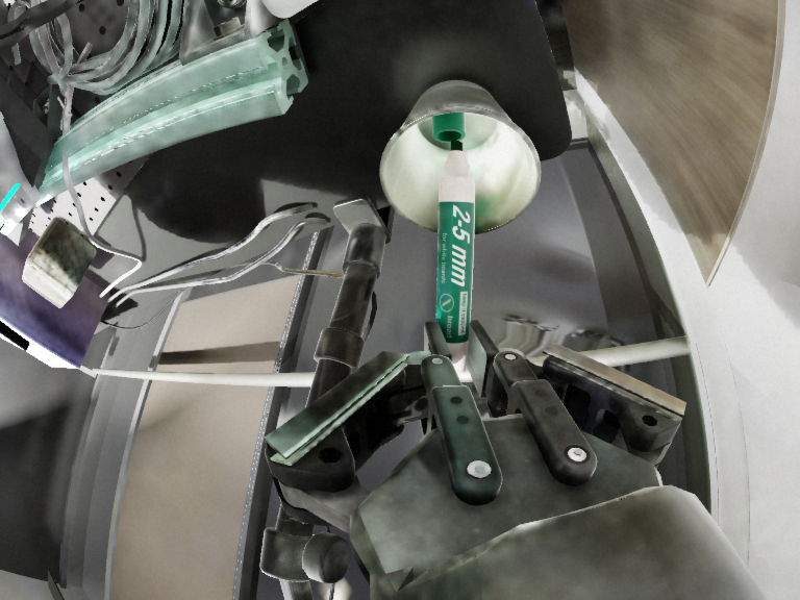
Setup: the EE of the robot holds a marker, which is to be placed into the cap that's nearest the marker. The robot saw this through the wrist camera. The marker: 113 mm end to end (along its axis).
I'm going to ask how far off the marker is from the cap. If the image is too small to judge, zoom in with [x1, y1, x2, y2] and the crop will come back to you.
[370, 70, 510, 210]
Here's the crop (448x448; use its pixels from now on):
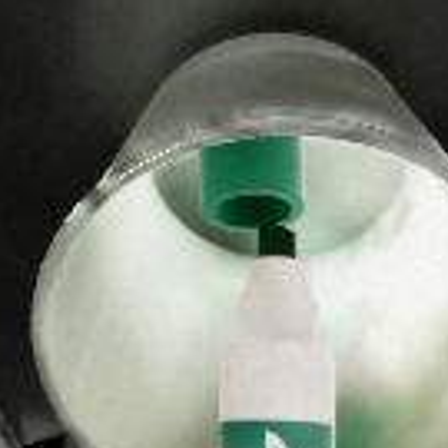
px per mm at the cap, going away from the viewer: 2.7
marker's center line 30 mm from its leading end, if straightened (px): (286, 411)
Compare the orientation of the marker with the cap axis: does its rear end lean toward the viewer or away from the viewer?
away
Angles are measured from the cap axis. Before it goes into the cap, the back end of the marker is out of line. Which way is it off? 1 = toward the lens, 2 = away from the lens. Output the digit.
2
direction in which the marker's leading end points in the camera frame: [0.01, -0.98, -0.21]
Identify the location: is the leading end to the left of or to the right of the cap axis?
right
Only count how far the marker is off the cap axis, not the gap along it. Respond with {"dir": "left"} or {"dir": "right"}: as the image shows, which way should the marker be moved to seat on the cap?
{"dir": "left"}
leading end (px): (273, 219)
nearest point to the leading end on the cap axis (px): (256, 246)
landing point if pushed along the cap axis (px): (270, 183)
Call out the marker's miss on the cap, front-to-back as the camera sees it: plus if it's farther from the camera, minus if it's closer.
-9.5 mm
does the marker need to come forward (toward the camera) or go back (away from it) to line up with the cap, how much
back, 9.5 mm
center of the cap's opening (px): (253, 211)
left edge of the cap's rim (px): (213, 213)
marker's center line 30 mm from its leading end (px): (272, 418)
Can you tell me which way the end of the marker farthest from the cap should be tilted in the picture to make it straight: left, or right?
Right
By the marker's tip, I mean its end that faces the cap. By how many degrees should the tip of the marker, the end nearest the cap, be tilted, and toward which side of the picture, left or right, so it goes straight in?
3.7° to the left
